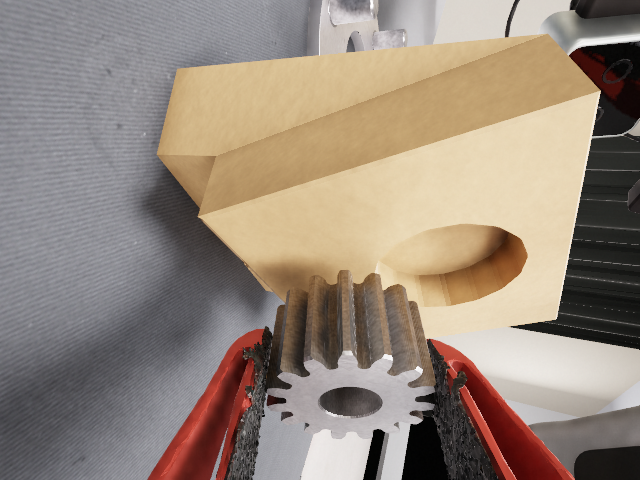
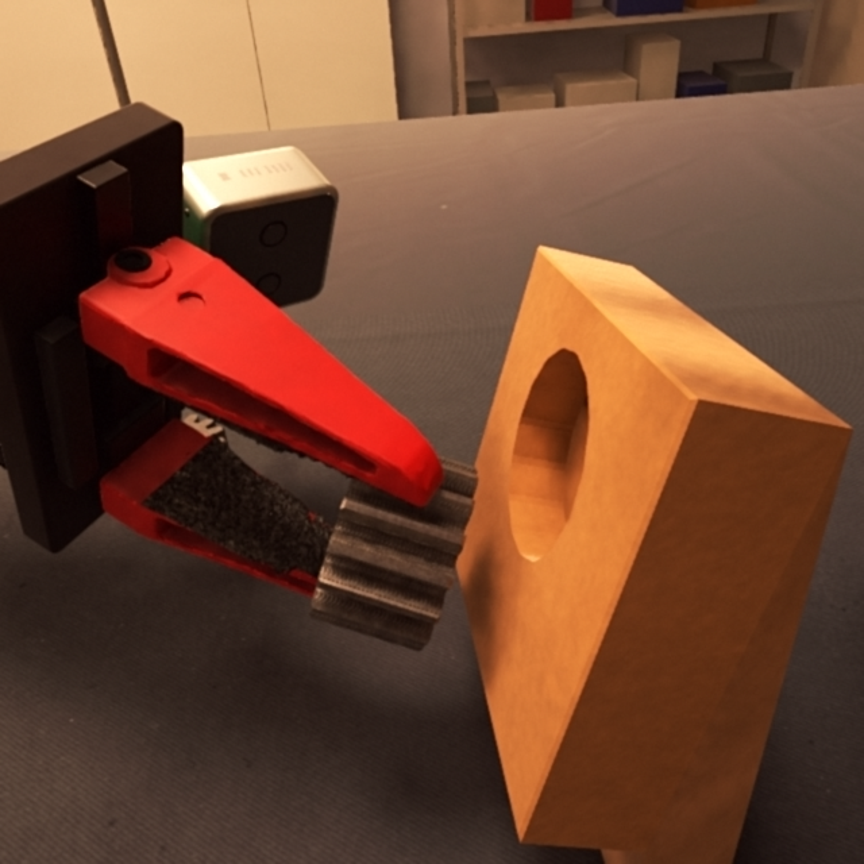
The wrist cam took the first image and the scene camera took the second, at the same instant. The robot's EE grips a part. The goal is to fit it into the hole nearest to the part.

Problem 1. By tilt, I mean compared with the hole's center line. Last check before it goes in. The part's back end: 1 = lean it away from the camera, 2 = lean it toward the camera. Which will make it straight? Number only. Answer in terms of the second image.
2
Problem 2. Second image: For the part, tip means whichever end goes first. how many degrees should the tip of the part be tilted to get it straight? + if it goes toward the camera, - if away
-8°
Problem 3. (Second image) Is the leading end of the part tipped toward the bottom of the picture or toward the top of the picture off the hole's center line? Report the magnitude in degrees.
Down, 9°
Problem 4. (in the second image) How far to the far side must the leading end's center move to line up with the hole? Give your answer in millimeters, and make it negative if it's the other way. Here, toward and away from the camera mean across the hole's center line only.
-18.4
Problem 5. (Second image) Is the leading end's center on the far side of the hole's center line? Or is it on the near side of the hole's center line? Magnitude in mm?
Far side, 18.4 mm
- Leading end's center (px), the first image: (347, 319)
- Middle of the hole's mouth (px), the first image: (447, 272)
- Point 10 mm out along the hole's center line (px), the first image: (454, 301)
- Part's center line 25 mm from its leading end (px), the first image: (349, 401)
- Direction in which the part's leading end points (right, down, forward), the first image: [0.03, -0.63, 0.78]
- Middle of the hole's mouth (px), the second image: (544, 453)
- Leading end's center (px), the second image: (449, 558)
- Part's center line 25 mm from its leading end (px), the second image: (341, 524)
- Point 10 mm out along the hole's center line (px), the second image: (498, 445)
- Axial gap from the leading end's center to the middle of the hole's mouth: 12.0 mm
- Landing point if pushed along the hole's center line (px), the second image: (500, 565)
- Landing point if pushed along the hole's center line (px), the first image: (345, 285)
